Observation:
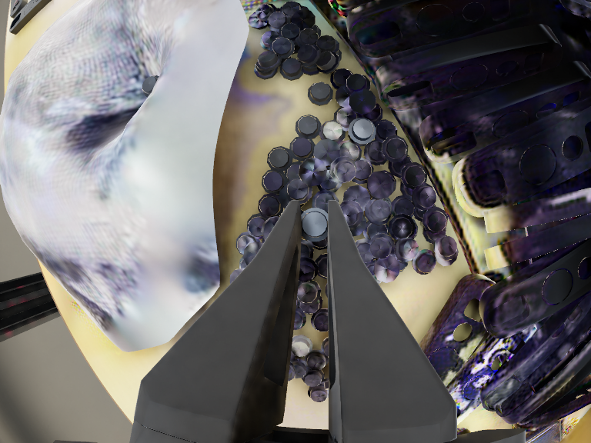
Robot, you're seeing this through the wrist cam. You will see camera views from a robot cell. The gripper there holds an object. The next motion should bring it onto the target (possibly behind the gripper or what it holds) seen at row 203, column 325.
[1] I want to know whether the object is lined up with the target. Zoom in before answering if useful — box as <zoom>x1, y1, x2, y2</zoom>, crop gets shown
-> <zoom>280, 170, 380, 270</zoom>
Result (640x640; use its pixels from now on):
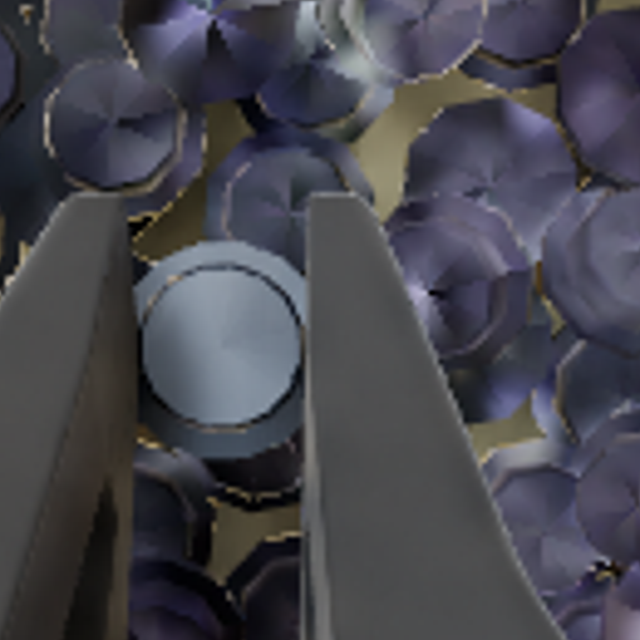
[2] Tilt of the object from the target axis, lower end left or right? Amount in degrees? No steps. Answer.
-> 0 degrees
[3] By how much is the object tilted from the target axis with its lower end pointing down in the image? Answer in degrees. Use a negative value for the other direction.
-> 7
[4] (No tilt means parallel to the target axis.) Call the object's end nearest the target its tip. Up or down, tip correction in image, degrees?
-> Up 7°
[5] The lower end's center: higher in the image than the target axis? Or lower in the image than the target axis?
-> lower
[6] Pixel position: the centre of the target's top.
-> (289, 212)
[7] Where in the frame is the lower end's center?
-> (223, 351)
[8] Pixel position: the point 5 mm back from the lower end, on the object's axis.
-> (220, 346)
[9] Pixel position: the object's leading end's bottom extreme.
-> (222, 460)
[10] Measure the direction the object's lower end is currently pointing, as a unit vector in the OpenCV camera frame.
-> [0.10, 0.07, 0.99]
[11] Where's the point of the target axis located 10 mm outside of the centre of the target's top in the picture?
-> (289, 212)
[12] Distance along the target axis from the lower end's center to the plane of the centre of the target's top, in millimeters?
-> Can't tell exactly when looking along the axis: about 11 to 25 mm. A look from the side would settle it.
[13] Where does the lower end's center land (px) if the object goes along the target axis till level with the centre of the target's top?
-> (234, 329)
